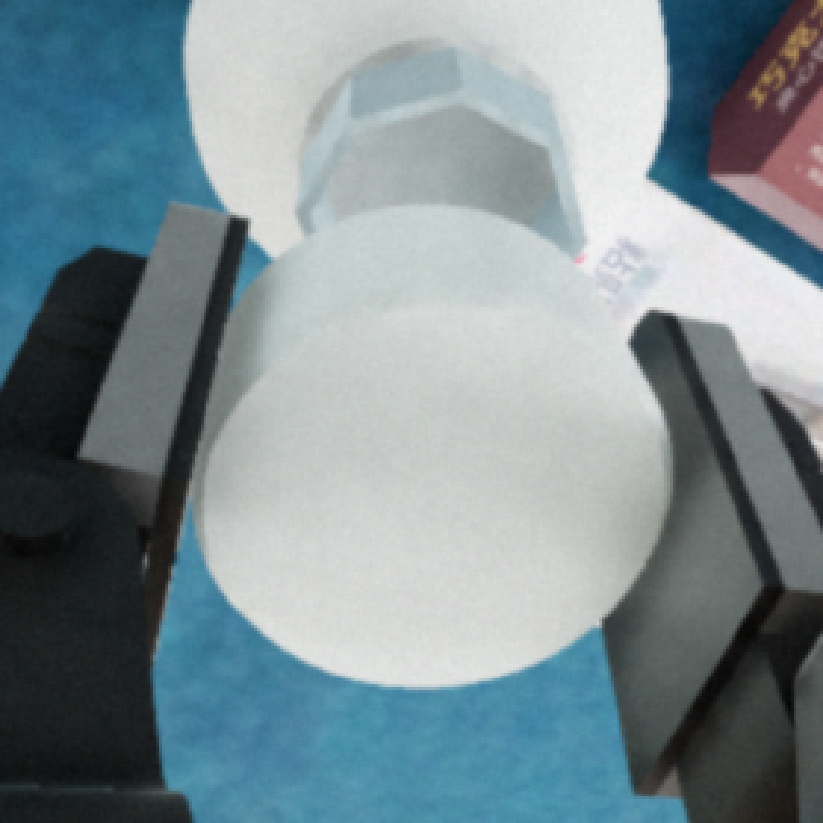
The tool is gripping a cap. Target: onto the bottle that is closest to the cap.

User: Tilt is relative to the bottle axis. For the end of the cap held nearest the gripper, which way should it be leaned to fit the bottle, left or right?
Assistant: left

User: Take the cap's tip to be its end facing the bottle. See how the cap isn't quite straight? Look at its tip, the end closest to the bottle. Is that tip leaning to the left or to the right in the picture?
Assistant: Left

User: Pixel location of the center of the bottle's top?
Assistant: (442, 228)

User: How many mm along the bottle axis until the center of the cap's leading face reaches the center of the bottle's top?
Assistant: 26.5 mm

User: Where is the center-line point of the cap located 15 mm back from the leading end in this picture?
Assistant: (433, 500)

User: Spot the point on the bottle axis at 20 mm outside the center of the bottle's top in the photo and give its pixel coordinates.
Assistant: (452, 330)

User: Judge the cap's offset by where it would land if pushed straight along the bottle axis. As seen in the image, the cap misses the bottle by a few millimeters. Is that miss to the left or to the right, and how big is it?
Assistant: To the left, 3.2 mm

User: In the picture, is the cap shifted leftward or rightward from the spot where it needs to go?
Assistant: It's shifted leftward.

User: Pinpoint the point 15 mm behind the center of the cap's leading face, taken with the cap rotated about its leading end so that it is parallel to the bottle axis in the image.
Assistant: (424, 517)

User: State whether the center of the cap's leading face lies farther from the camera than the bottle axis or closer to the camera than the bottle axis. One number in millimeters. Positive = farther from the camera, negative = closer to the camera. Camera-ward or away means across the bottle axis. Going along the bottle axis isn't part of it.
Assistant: +3.1

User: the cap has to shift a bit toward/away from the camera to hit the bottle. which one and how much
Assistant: toward, 3.1 mm

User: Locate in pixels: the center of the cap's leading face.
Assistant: (419, 403)

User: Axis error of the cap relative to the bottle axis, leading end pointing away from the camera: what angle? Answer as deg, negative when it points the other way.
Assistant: +6

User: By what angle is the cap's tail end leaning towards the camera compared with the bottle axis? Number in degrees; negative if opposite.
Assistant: +6

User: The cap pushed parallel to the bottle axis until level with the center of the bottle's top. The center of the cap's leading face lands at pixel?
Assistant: (413, 256)

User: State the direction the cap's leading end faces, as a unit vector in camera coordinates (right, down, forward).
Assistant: [-0.03, -0.35, 0.93]
